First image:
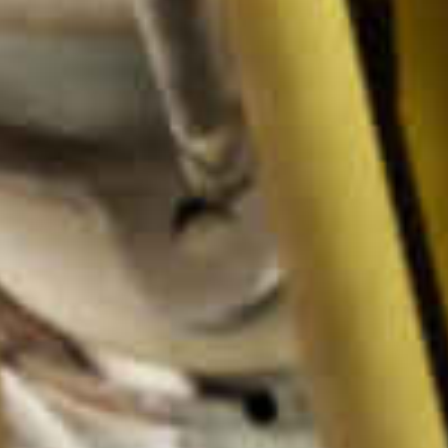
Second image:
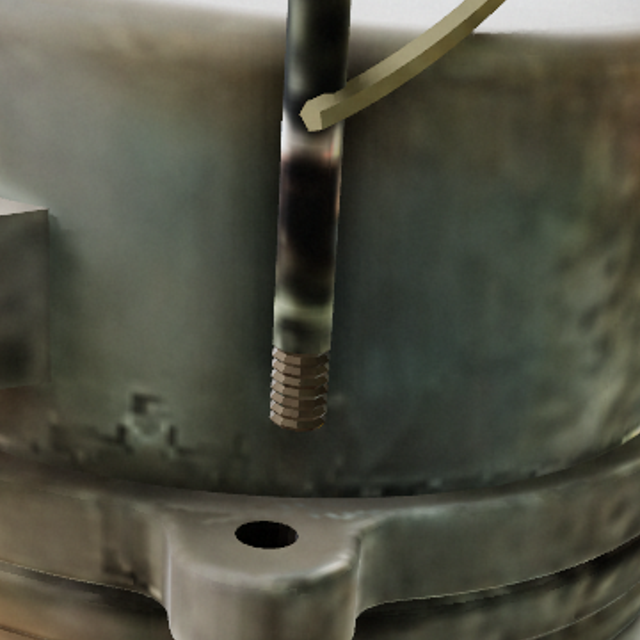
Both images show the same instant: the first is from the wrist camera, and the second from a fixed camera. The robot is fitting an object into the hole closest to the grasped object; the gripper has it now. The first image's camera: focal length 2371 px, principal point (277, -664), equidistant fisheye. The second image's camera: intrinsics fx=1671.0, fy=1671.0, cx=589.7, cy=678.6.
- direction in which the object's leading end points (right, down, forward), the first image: [0.03, 0.53, 0.85]
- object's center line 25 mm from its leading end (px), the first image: (204, 117)
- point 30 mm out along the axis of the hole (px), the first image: (183, 163)
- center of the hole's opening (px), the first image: (203, 224)
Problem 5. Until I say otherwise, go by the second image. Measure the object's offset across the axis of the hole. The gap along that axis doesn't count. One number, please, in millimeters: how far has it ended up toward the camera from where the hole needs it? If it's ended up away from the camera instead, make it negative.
-2.2 mm
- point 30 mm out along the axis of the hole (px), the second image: (280, 223)
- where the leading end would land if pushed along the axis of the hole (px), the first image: (226, 200)
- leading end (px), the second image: (297, 422)
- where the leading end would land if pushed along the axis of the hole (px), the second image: (292, 526)
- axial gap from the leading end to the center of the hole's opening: 10.8 mm
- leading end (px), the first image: (220, 179)
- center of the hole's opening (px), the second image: (266, 535)
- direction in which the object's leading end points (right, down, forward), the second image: [-0.13, 0.86, 0.50]
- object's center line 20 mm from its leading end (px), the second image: (308, 208)
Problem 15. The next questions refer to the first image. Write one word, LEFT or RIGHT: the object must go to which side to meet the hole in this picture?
LEFT
